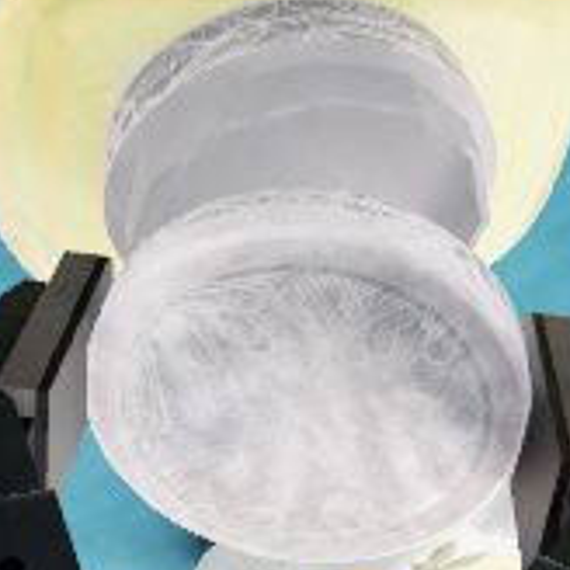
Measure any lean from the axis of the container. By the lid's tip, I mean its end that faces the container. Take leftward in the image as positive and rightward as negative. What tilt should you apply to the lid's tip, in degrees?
12°
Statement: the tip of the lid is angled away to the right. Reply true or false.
true
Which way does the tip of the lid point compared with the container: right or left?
Right
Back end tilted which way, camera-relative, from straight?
Toward the camera.
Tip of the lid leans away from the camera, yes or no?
Yes
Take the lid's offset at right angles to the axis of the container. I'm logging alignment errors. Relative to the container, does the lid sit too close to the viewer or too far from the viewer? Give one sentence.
It sits too far from the viewer.
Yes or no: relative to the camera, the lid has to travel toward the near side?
Yes
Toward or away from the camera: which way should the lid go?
Toward the camera
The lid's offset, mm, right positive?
-4.9 mm
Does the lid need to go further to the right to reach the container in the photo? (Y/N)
Y
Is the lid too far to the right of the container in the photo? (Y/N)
N
